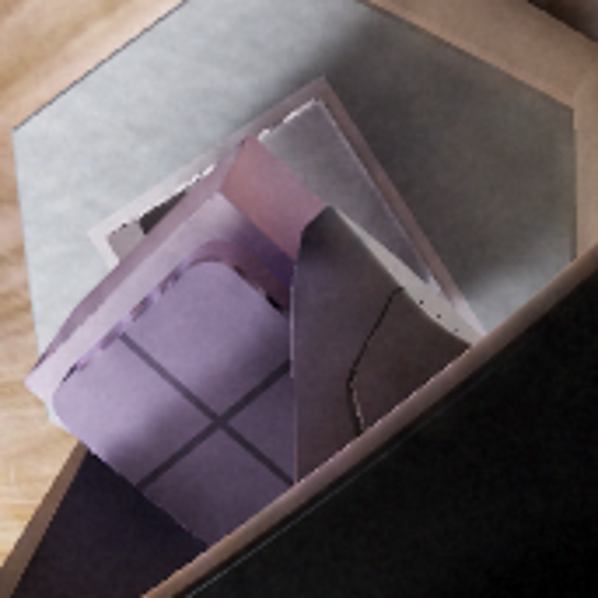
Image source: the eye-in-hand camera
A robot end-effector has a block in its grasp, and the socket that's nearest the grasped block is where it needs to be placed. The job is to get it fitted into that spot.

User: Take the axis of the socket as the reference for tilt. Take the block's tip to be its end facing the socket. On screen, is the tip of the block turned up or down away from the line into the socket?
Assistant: up

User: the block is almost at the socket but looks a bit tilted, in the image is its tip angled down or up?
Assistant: its tip is angled up.

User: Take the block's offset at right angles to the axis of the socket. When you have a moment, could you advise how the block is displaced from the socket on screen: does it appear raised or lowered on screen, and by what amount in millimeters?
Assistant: Lowered, 1.4 mm

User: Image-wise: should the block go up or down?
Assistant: Up

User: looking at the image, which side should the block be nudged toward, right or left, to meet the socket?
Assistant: right

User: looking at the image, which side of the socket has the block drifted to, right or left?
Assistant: left

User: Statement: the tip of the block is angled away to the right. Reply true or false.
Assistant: false

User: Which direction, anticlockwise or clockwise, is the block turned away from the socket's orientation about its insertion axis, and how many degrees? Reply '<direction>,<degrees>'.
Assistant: anticlockwise,11

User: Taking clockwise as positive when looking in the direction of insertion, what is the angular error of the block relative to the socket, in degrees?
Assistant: -11°
